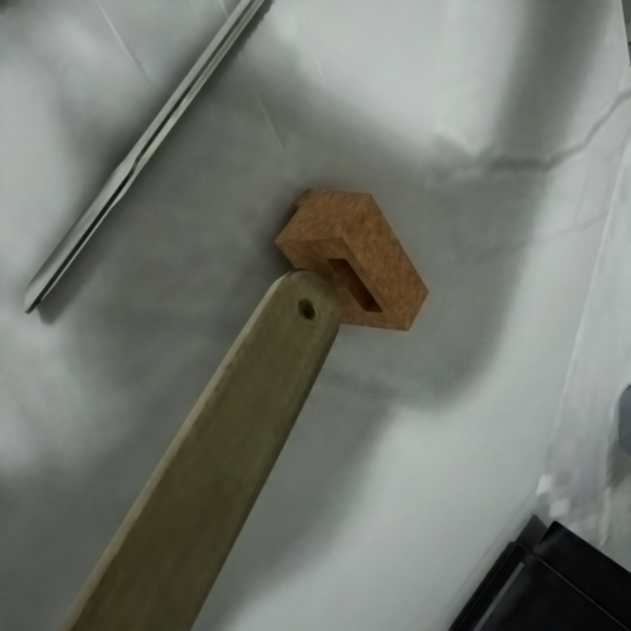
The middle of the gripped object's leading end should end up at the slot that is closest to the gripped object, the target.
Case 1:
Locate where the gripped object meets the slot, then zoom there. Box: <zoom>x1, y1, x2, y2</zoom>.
<zoom>140, 160, 460, 480</zoom>
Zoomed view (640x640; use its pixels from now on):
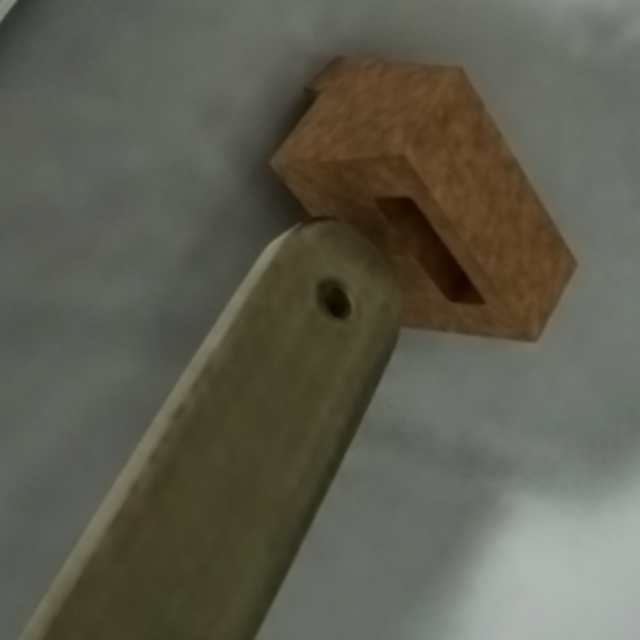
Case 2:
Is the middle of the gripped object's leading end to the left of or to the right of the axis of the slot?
Left
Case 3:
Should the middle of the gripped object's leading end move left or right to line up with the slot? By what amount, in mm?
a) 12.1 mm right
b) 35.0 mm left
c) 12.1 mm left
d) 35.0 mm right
a
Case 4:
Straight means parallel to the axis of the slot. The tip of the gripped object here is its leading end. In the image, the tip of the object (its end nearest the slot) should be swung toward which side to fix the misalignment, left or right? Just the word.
right
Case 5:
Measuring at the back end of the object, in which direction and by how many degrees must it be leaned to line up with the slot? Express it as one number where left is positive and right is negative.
+4°
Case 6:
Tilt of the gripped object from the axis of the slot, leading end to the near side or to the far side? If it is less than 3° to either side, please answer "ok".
Far side
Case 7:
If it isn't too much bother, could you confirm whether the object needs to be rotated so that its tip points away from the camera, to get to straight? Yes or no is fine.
No
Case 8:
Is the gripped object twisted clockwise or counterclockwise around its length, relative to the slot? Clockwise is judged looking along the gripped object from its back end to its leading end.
Counterclockwise
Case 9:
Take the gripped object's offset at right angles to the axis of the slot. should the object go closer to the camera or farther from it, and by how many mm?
closer to the camera, 4.0 mm
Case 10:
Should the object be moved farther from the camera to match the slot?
No
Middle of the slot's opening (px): [431, 253]
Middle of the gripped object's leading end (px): [358, 248]
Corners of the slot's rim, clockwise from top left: [370, 197], [411, 196], [488, 305], [448, 302]
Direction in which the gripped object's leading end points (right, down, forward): [0.34, -0.65, 0.68]
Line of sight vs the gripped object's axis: 44°
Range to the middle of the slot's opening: 16.5 cm
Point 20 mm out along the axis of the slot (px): [379, 336]
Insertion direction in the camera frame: [0.50, -0.77, 0.39]
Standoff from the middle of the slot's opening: 5.5 mm
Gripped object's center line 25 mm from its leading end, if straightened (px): [289, 353]
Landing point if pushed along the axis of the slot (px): [372, 227]
